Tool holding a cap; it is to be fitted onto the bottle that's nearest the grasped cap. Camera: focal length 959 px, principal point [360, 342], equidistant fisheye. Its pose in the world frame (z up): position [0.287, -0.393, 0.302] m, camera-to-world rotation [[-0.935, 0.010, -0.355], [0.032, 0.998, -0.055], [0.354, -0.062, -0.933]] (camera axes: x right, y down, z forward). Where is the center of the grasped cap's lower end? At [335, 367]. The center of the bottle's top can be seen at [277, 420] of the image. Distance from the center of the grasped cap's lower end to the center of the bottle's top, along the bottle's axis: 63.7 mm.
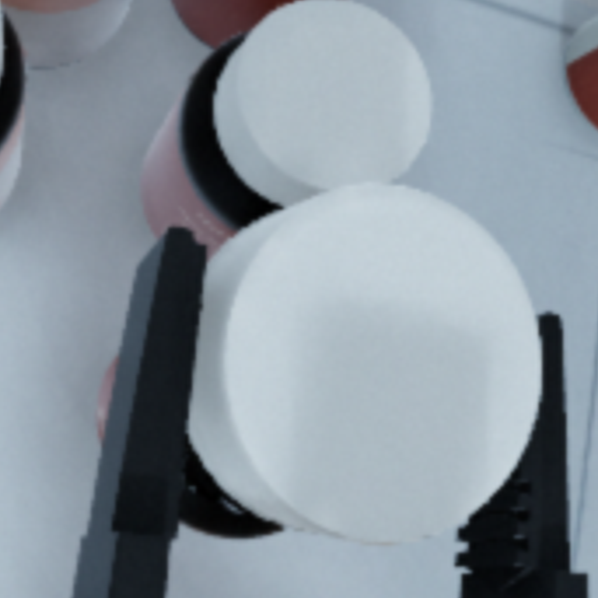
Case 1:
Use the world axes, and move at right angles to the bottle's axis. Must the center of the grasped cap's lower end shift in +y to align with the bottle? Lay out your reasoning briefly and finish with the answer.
Move right ≈ 9.4 mm, along [-1.00, 0.03, 0.00]
Move down in the image ≈ 8.6 mm, along [0.03, 1.00, 0.00]
y: 9.4 × 0.03 + 8.6 × 1.0 = 8.9 mm
So: yes
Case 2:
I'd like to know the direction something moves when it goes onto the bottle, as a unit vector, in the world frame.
[0.00, 0.00, -1.00]
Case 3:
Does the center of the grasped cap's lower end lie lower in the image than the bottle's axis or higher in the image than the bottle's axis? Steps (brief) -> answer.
Leading end at [335, 367], bottle at [277, 420]
Gap along the axis ≈ 63.7 mm
Pushed straight on, it lands at [234, 379]
Its miss has a component of 41.1 px up in the image
Scale that way ≈ 4.79 px/mm
Offset = 41.1 / 4.79 = 8.6 mm
So: higher
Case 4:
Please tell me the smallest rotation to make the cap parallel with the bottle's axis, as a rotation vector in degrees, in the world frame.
[0, 5, 0]
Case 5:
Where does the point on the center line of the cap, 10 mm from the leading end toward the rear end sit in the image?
[366, 365]
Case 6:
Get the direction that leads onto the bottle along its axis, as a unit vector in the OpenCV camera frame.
[-0.35, 0.06, 0.93]
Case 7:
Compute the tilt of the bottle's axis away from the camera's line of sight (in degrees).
16
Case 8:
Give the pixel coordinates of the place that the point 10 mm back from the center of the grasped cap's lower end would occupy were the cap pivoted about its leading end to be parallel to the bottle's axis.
[360, 365]
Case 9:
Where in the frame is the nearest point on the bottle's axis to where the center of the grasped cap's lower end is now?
[395, 426]
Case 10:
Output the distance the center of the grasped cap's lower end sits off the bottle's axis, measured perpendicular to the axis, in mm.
12.7
